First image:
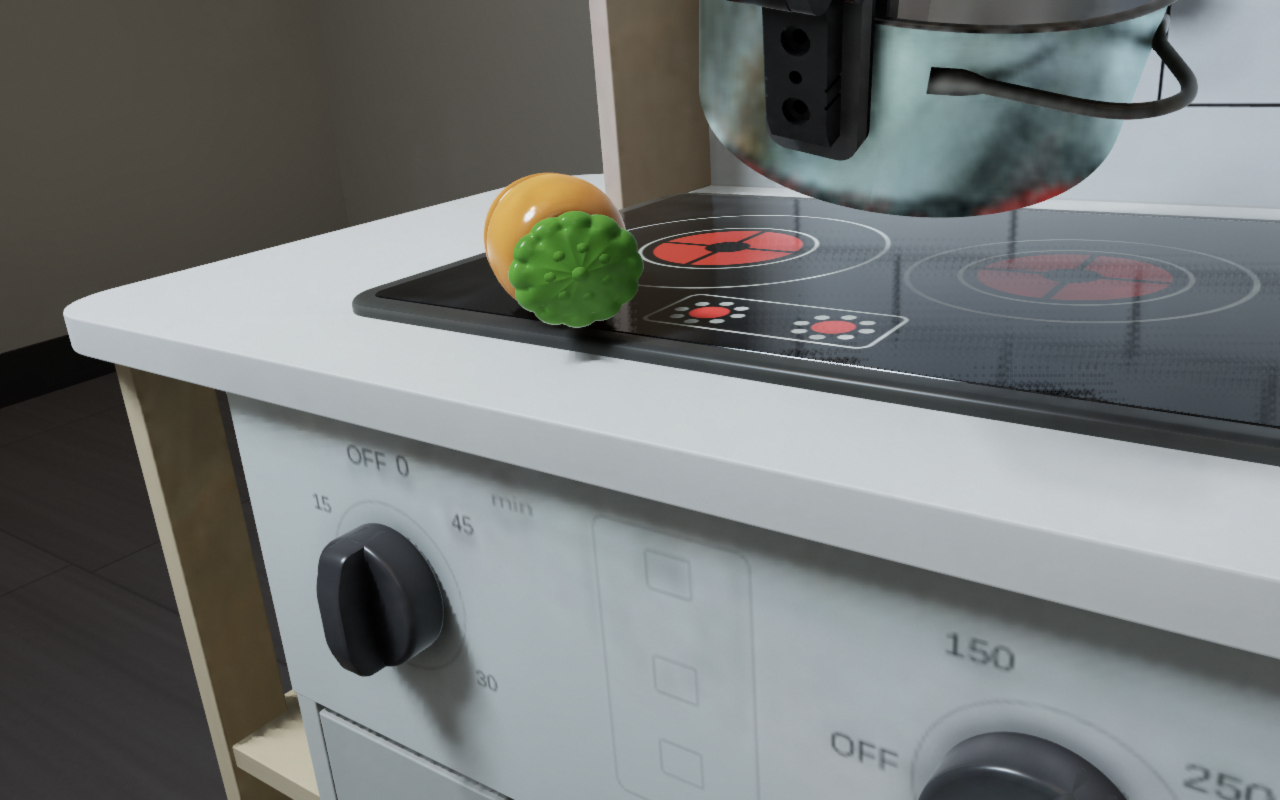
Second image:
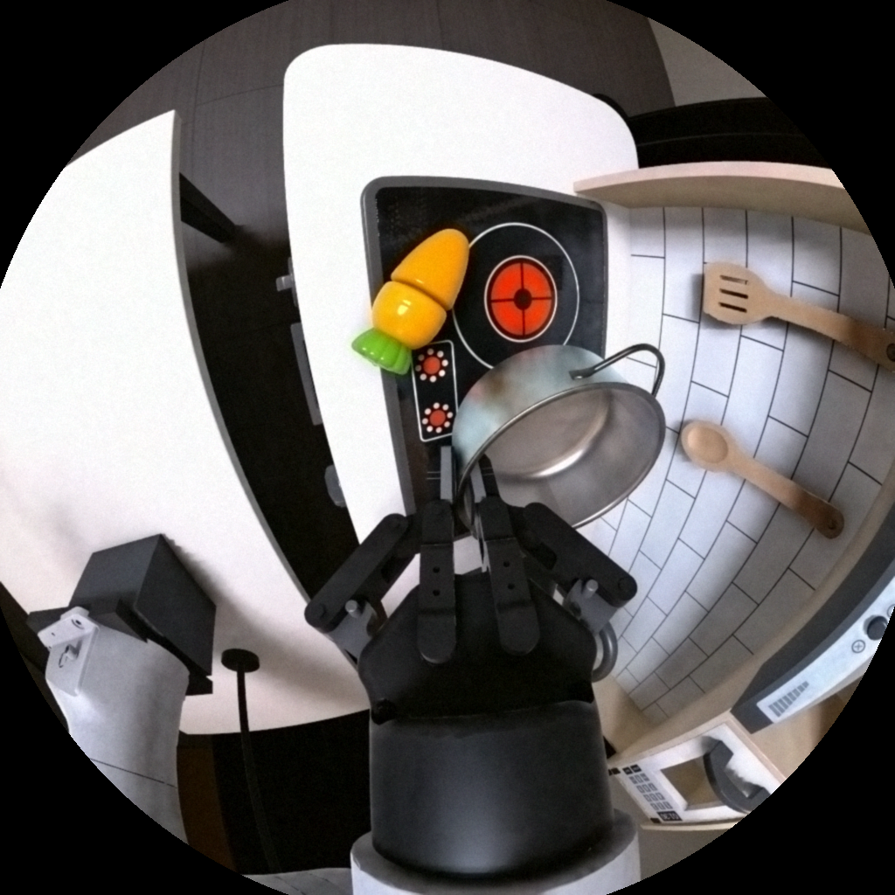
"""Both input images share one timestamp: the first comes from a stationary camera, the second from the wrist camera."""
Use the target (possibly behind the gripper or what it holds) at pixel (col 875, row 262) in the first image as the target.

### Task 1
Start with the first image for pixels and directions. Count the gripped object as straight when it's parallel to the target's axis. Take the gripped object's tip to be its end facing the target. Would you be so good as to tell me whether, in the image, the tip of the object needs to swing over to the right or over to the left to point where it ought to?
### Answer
It needs to swing 8° over to the right.
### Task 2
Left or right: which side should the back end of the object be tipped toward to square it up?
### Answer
Left
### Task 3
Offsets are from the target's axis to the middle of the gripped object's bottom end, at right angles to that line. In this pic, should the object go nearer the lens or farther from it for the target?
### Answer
Farther
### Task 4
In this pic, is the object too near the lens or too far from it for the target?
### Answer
Too near
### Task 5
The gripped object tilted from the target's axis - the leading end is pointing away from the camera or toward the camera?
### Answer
Away
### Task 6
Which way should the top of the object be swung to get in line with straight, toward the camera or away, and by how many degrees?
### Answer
Away from the camera, 19°
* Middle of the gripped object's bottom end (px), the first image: (897, 128)
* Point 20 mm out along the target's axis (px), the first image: (876, 197)
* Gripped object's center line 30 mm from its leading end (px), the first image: (917, 19)
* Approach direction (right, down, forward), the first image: [0.07, 0.93, 0.35]
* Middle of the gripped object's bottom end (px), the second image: (536, 418)
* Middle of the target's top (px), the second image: (518, 376)
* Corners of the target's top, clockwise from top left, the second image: (373, 187), (603, 211), (584, 485), (422, 548)
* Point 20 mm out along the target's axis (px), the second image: (535, 384)
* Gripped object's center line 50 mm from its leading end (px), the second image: (569, 479)
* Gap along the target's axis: 4.24 cm
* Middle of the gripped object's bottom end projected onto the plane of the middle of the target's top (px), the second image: (500, 397)
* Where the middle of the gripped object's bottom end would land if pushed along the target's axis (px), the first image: (895, 278)
